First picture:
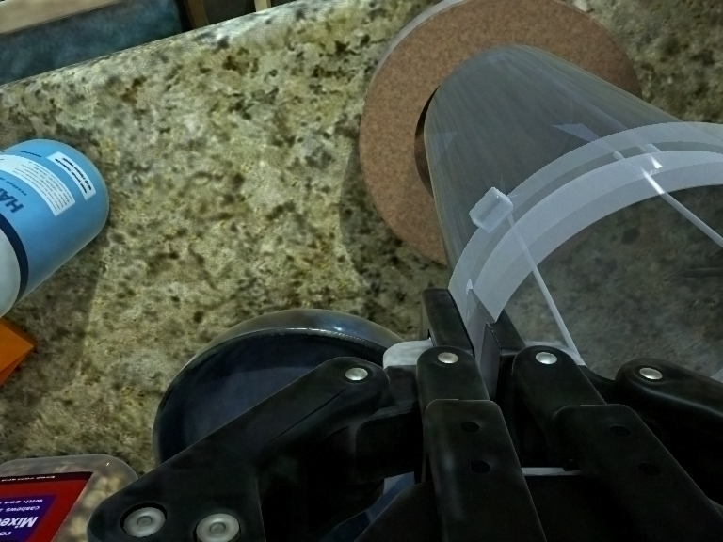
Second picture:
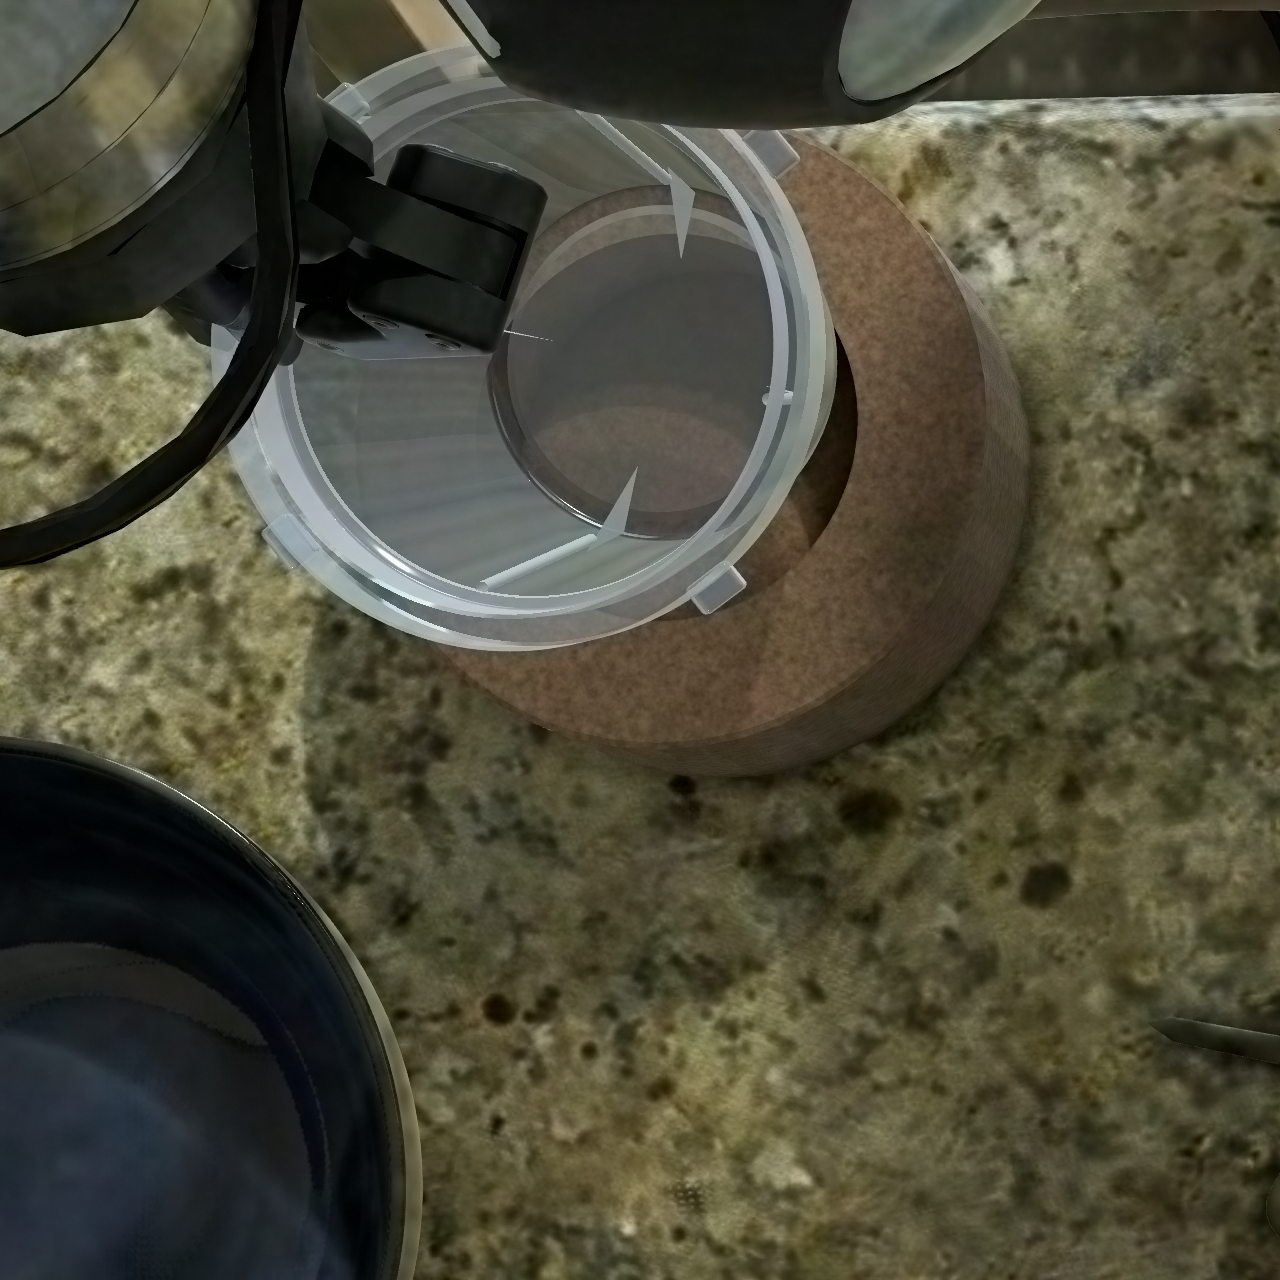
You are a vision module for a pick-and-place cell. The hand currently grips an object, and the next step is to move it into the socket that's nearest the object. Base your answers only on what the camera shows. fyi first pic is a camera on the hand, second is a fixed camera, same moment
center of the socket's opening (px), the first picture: (499, 145)
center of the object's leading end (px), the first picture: (502, 125)
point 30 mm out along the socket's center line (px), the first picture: (510, 161)
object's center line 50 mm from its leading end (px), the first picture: (534, 170)
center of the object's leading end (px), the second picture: (662, 363)
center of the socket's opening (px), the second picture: (664, 426)
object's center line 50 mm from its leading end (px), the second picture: (619, 358)
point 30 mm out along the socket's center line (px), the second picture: (629, 400)
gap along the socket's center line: 10.3 mm
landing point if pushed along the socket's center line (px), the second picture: (673, 373)
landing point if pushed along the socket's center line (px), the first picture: (499, 121)

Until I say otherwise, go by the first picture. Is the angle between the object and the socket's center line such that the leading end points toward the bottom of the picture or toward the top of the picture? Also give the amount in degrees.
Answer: up, 8°

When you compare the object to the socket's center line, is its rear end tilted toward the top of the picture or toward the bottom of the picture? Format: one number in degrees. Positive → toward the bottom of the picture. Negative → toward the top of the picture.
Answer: +8

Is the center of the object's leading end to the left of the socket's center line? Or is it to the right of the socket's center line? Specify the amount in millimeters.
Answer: left, 1.3 mm

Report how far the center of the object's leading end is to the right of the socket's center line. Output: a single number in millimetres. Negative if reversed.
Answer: -1.3

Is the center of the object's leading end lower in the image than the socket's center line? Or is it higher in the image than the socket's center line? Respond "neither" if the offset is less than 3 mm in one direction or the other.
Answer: higher

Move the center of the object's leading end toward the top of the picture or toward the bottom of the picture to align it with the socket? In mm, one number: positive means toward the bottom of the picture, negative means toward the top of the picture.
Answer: +11.1

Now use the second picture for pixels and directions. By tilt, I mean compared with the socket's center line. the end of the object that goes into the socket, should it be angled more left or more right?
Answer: right
